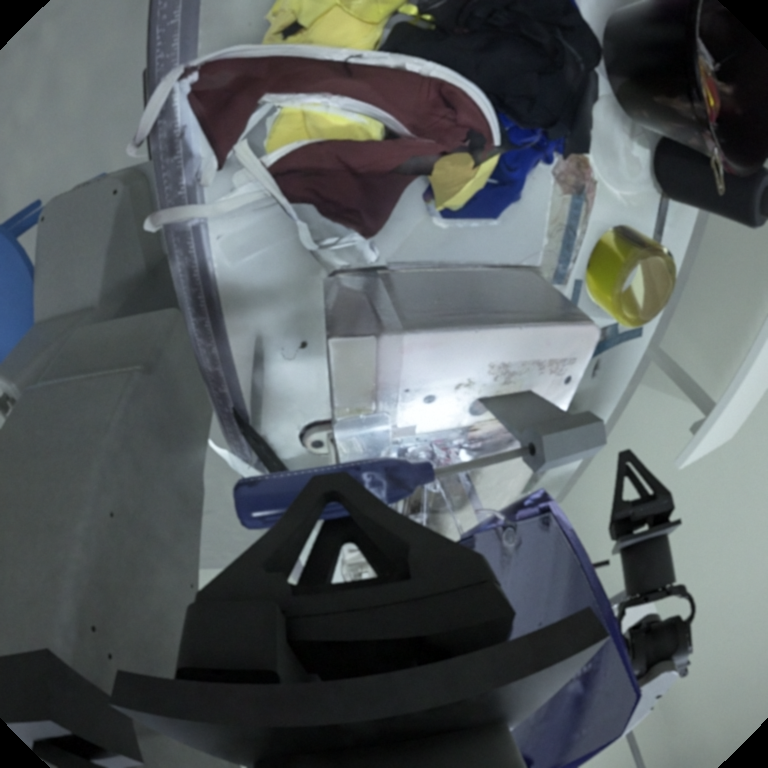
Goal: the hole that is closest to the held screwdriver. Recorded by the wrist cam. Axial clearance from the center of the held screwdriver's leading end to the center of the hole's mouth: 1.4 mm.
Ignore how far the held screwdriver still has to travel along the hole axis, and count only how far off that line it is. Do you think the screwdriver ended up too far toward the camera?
No
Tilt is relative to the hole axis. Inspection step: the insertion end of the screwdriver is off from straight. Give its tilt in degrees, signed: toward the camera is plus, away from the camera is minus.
-2°
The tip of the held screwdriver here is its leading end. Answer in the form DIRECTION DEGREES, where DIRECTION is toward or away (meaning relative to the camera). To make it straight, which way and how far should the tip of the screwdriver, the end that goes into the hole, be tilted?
toward 2
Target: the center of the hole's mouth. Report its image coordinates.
(531, 449)
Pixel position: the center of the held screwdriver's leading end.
(527, 450)
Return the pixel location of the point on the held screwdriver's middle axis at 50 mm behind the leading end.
(435, 474)
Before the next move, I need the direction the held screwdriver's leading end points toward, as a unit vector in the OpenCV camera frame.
[0.96, -0.14, 0.23]
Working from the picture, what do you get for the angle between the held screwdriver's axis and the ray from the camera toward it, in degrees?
56 degrees
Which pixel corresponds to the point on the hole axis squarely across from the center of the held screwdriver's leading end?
(529, 449)
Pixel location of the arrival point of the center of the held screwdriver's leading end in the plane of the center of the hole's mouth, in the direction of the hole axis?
(529, 449)
